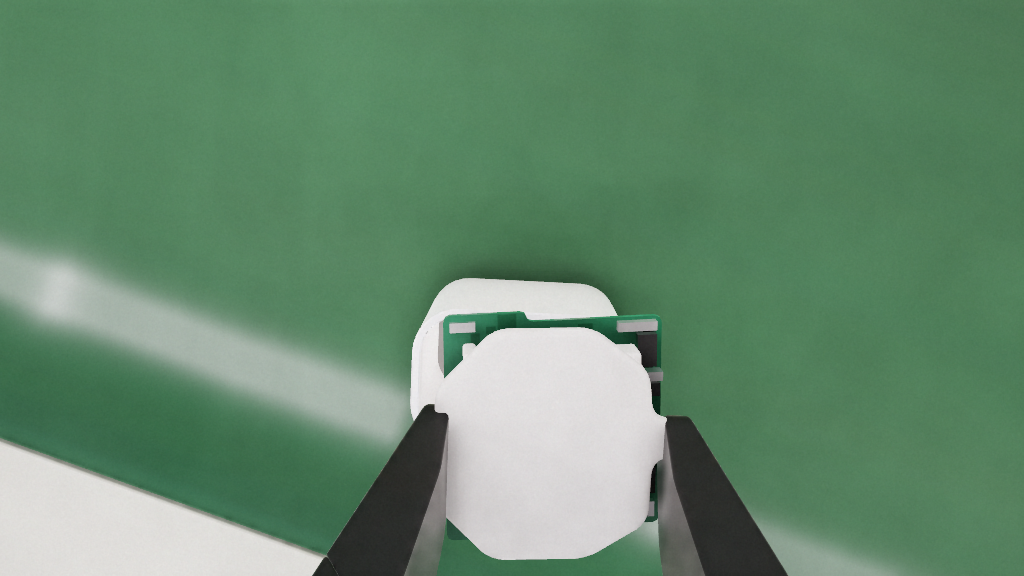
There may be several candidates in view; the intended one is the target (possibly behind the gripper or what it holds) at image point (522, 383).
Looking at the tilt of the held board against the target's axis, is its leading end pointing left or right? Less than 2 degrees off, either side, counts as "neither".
neither
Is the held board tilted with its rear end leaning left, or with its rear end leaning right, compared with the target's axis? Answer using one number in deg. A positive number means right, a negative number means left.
0
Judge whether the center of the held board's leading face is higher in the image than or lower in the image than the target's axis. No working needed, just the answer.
Lower
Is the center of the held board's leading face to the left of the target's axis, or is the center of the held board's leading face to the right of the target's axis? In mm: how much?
Right, 4.9 mm
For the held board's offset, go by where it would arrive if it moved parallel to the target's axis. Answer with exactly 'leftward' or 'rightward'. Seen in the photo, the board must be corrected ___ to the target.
leftward
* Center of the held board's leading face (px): [552, 425]
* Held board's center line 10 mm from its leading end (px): [554, 444]
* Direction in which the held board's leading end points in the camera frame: [0.01, -0.15, 0.99]
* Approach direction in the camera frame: [0.01, -0.15, 0.99]
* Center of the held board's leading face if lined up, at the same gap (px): [522, 419]
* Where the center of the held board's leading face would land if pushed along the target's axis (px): [548, 389]
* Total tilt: 0 degrees
